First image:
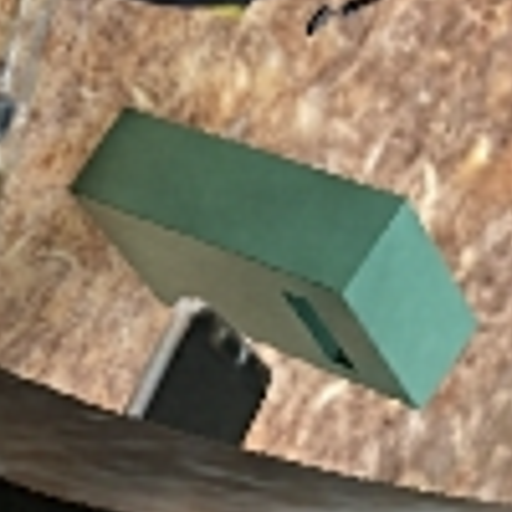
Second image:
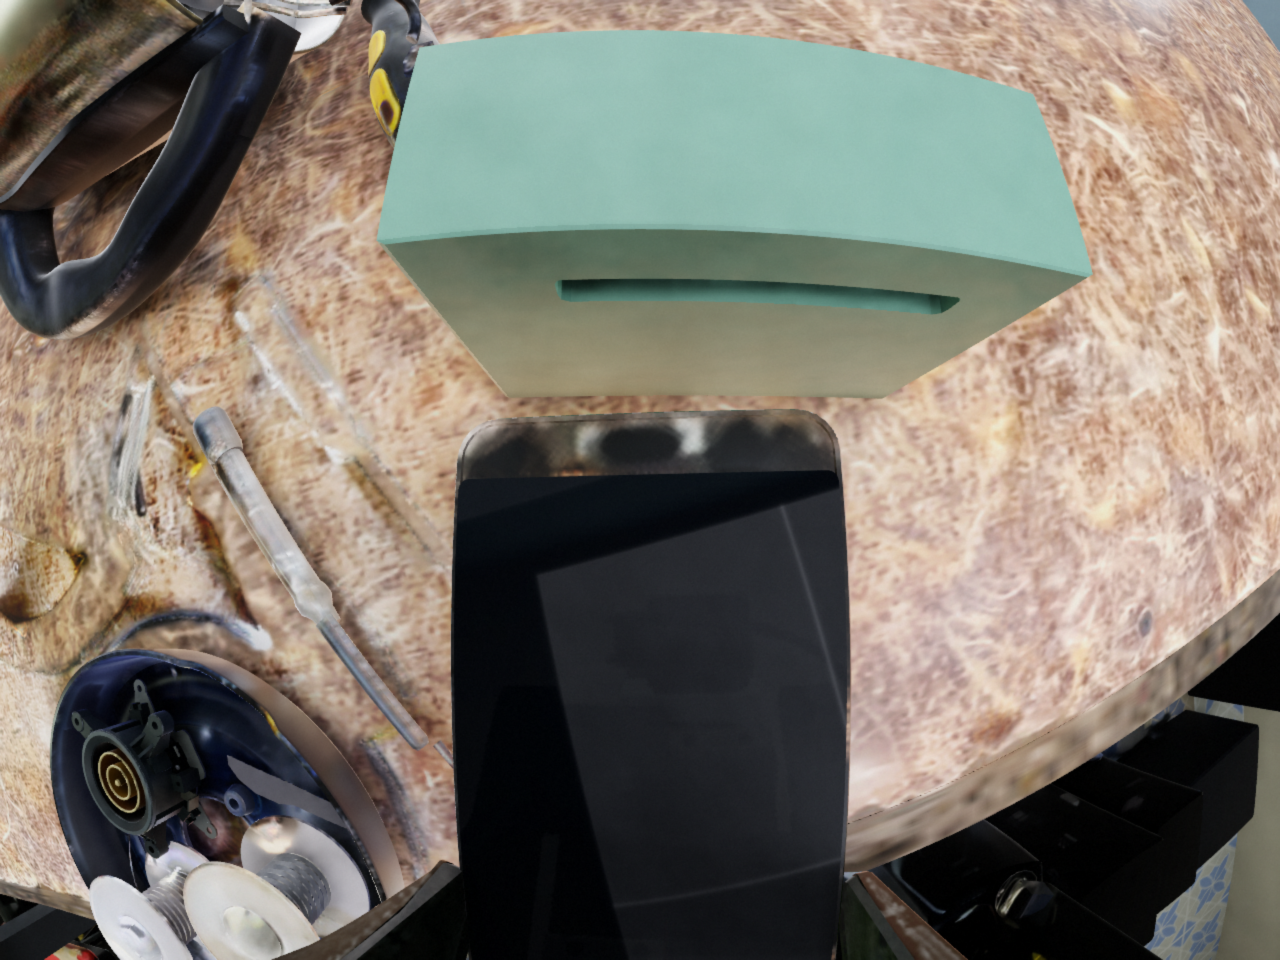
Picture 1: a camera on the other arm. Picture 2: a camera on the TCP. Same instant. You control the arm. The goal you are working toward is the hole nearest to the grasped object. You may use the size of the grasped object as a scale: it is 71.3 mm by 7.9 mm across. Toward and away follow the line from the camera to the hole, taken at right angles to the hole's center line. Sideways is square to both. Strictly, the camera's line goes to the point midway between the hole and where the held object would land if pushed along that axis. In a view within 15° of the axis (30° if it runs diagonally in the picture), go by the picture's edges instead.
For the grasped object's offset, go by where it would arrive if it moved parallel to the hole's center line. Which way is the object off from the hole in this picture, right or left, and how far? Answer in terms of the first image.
Left, 22.2 mm
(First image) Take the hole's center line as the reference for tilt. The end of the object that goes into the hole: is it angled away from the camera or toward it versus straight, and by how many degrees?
Away from the camera, 2.7°
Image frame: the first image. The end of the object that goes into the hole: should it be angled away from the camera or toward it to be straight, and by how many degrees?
Toward the camera, 2.7°
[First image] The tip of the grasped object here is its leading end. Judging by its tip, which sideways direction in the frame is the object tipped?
Left
